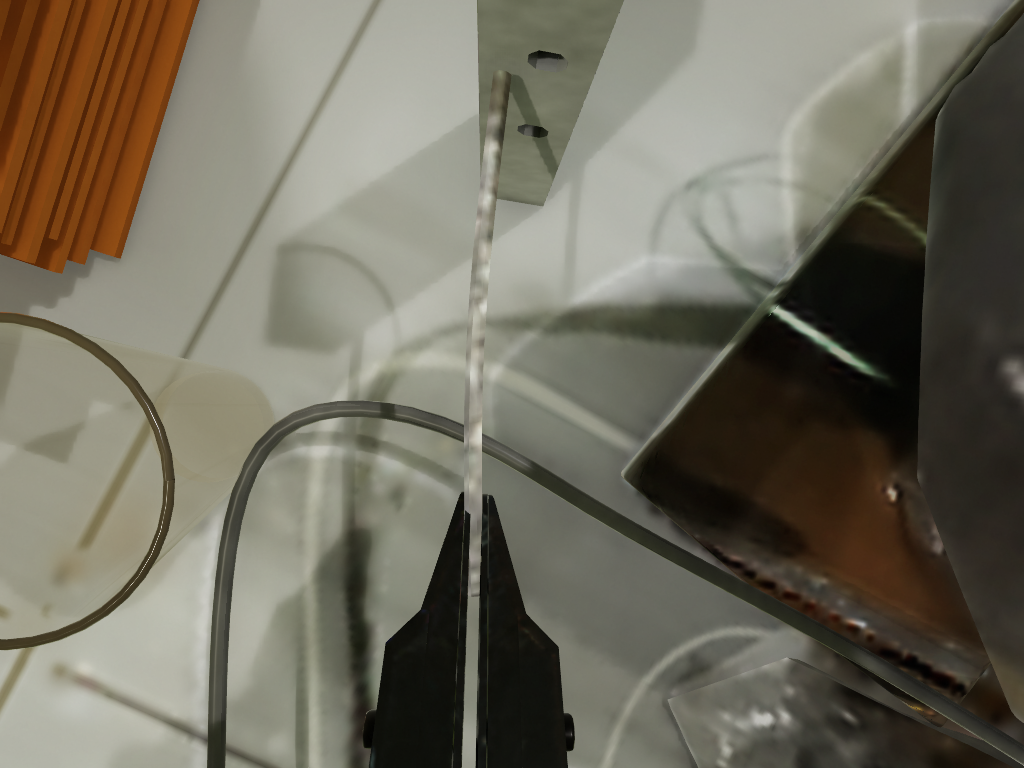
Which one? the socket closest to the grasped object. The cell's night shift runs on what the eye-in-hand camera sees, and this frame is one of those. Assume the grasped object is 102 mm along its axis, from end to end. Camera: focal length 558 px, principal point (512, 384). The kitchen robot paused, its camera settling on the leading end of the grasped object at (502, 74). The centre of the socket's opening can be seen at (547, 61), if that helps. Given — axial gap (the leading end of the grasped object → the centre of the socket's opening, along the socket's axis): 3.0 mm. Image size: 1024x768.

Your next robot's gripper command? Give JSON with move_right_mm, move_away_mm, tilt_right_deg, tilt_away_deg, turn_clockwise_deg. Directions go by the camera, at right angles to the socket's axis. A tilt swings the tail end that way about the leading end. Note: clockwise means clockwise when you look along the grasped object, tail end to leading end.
{"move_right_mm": 8.3, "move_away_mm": -1.6, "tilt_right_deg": -6, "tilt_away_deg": 0, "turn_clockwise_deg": 0}
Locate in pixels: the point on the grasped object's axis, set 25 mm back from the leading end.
(495, 205)
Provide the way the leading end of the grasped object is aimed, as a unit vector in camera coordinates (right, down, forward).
[0.05, -1.00, -0.04]
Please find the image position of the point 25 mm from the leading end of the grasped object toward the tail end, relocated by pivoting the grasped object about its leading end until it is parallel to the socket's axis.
(483, 203)
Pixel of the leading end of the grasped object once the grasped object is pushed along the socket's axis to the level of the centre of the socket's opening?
(504, 58)
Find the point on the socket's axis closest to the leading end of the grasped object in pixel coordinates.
(545, 77)
